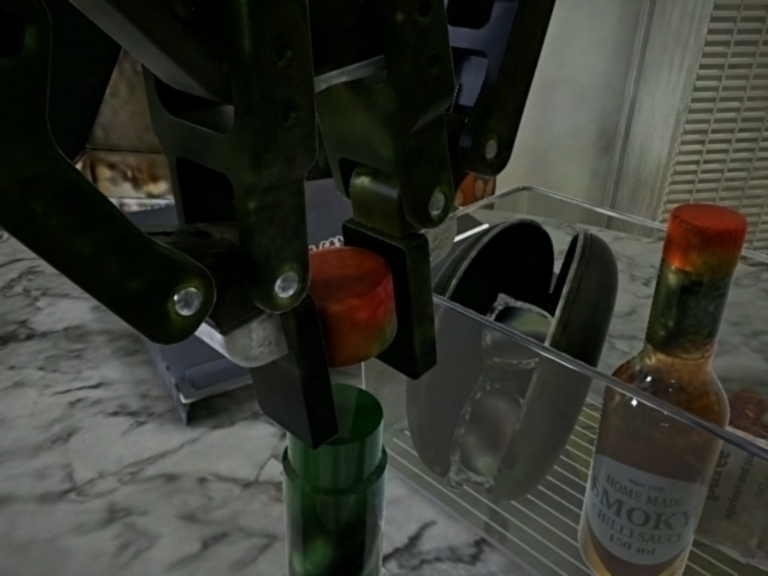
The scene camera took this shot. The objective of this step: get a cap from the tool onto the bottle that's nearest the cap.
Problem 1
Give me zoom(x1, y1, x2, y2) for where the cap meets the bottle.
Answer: zoom(230, 250, 490, 510)
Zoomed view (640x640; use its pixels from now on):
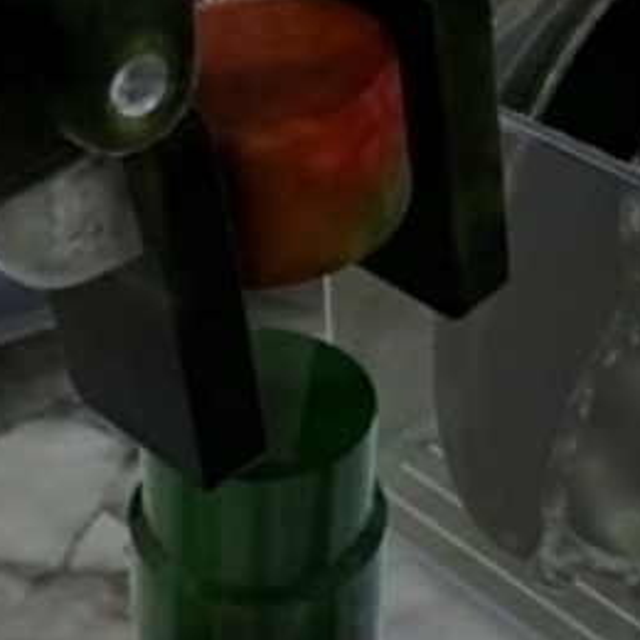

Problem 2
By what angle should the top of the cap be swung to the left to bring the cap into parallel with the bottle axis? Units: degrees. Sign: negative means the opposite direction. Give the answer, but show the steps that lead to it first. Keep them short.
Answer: Leading end at (270, 202)
10 mm back along its center line: (255, 110)
If it were straight, that would be at (270, 106)
The difference has a component of 15.1 px to the left
At about 11.38 px/mm, that's 15.1 / 11.38 = 1.3 mm
Its top leans asin(1.3 / 10) = 7° that way, so its leading end points to the right
Answer: -7

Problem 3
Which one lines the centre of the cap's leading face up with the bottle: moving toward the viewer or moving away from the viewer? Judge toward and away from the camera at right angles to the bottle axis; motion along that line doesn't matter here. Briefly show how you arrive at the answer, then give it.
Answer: Leading end at (270, 202), bottle at (258, 400)
Gap along the axis ≈ 20.3 mm
Pushed straight on, it lands at (271, 379)
Its miss has a component of 20.3 px away from the viewer
Scale that way ≈ 6.59 px/mm
Offset = 20.3 / 6.59 = 3.1 mm
Answer: toward

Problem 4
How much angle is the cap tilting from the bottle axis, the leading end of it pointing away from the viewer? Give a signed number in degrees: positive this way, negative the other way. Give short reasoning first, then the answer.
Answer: If it were straight, the cap would be seen about 58° from end-on
It's seen about 54° from end-on
Its top leans 58 - 54 = 4° toward the viewer, so its leading end points away from the viewer
Answer: 4
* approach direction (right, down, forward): [-0.03, 0.88, 0.48]
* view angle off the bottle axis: 51°
